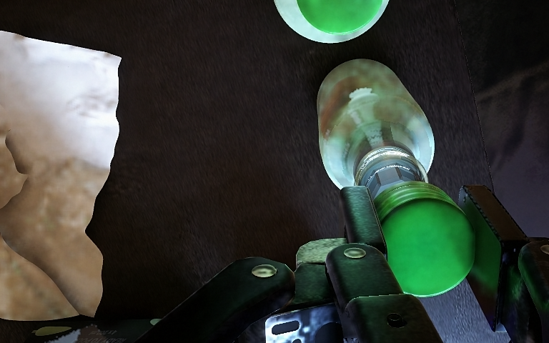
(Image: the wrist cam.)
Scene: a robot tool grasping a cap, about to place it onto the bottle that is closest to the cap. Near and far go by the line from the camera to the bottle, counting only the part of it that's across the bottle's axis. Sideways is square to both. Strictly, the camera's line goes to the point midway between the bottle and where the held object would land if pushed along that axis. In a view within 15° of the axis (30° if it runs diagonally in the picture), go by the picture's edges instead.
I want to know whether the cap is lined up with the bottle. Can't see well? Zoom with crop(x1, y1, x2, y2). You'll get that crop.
crop(270, 50, 520, 300)
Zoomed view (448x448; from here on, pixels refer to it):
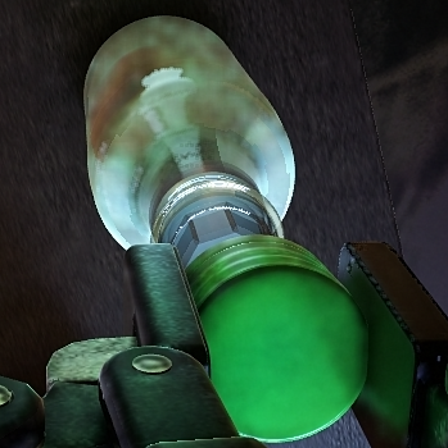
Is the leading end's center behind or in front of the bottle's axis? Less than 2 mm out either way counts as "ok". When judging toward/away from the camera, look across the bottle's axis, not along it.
in front
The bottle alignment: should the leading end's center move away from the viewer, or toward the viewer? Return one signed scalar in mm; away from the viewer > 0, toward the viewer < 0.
6.9
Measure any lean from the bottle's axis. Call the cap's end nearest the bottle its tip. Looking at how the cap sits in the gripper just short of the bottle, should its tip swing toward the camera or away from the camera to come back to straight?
Its tip should swing 5° toward the camera.
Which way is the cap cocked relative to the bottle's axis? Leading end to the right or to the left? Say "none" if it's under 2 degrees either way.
left
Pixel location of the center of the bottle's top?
(229, 279)
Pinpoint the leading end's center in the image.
(253, 317)
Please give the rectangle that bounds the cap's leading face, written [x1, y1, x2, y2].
[166, 233, 339, 398]
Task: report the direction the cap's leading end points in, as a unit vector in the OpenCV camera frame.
[0.03, -0.21, 0.98]
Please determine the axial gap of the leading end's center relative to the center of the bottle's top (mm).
32.7
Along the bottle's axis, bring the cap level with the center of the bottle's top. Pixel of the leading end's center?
(224, 243)
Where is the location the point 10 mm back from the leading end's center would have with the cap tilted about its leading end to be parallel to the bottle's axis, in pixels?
(264, 345)
